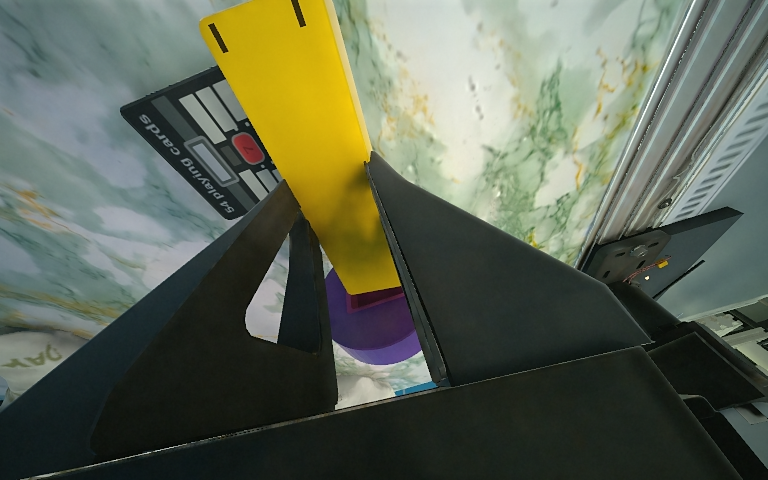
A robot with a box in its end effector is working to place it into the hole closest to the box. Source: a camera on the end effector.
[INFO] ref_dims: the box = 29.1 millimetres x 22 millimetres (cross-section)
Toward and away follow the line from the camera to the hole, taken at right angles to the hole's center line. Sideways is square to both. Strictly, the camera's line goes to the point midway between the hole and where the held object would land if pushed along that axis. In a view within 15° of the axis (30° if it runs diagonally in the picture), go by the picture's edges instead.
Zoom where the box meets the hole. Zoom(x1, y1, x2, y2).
zoom(190, 40, 540, 390)
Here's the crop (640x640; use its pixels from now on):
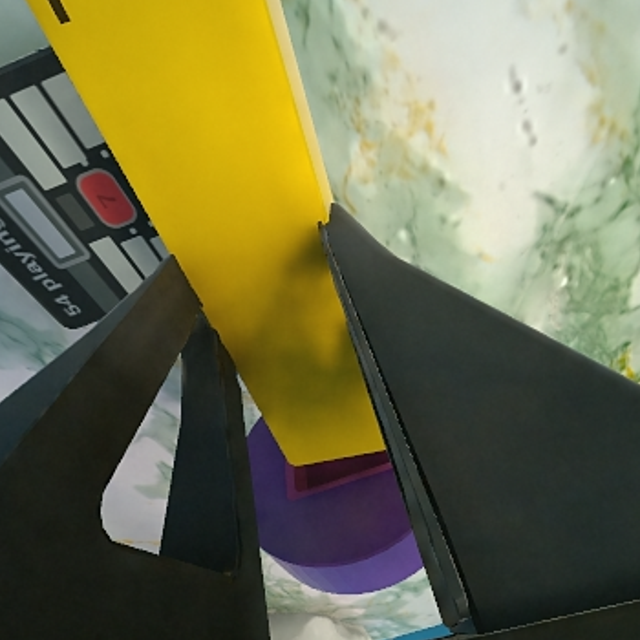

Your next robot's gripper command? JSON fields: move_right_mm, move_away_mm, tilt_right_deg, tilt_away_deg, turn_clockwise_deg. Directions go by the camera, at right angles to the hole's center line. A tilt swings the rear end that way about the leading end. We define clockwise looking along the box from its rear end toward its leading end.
{"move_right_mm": -2.7, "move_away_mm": 6.4, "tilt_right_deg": -5, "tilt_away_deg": -1, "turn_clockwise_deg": -7}

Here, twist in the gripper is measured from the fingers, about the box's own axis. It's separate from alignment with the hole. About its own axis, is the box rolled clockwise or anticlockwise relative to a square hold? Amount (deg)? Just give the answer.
5 degrees clockwise
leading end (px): (340, 429)
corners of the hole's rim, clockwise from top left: (291, 431), (377, 402), (394, 460), (295, 493)
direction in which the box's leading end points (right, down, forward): [0.23, 0.73, 0.64]
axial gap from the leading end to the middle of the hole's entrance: 13.4 mm
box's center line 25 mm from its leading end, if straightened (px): (308, 371)
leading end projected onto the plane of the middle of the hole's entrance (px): (353, 454)
